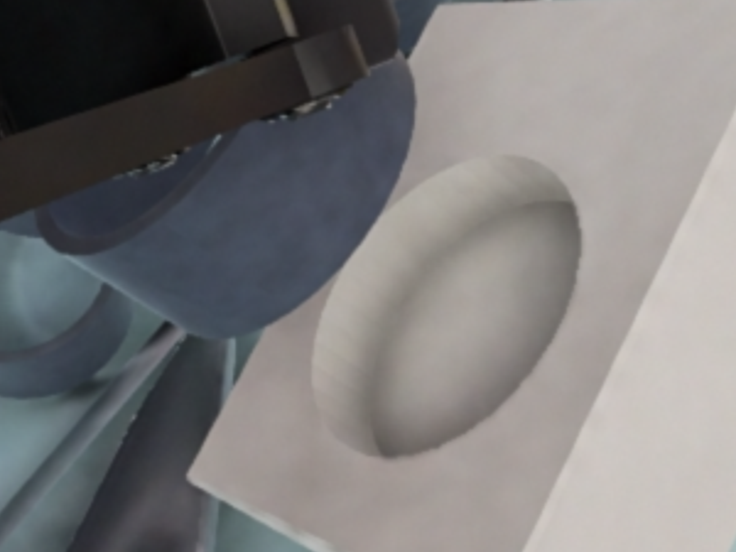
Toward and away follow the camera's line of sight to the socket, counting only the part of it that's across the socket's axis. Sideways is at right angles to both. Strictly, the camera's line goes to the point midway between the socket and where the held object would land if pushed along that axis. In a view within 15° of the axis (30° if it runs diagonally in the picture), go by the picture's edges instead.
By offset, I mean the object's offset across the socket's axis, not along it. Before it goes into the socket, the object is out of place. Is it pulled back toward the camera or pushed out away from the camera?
Pulled back
